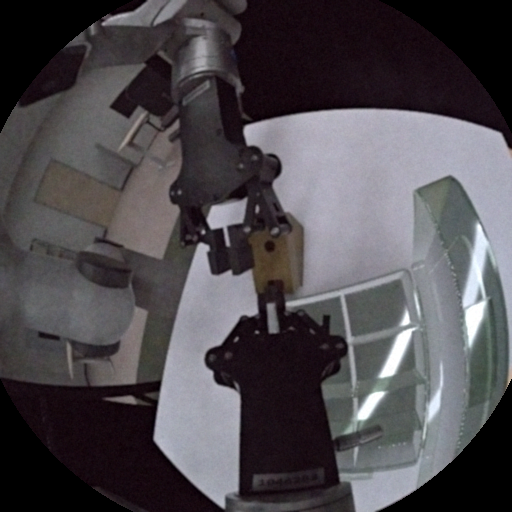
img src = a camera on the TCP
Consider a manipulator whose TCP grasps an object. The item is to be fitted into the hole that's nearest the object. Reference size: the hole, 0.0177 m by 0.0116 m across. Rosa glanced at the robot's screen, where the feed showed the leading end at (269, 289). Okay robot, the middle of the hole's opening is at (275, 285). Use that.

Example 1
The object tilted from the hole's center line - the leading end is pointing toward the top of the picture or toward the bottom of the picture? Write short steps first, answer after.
Leading end at (269, 289)
20 mm back along its center line: (270, 299)
If it were straight, that would be at (260, 296)
The difference has a component of 1.6 px toward the bottom of the picture
At about 1.02 px/mm, that's 1.6 / 1.02 = 1.6 mm
Its back end leans asin(1.6 / 20) = 5° that way, so its leading end points toward the top of the picture
Answer: Up
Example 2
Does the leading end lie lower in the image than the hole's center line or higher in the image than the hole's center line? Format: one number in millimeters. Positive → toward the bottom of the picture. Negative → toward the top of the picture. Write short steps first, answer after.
Leading end at (269, 289), hole at (275, 285)
Gap along the axis ≈ 9.7 mm
Pushed straight in, it lands at (273, 285)
Its miss has a component of 0.8 px toward the bottom of the picture
Scale that way ≈ 0.92 px/mm
Offset = 0.8 / 0.92 = 0.9 mm
Answer: +0.9
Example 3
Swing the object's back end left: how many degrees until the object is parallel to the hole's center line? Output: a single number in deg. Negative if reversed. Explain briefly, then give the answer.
Leading end at (269, 289)
20 mm back along its center line: (270, 299)
If it were straight, that would be at (260, 296)
The difference has a component of 9.3 px right
At about 1.06 px/mm, that's 9.3 / 1.06 = 8.8 mm
Its back end leans asin(8.8 / 20) = 26° that way, so its leading end points left
Answer: +26
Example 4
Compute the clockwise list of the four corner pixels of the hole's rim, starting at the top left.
(267, 280), (283, 279), (284, 290), (268, 290)
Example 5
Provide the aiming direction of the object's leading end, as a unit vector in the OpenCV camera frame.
[0.01, -0.29, 0.96]
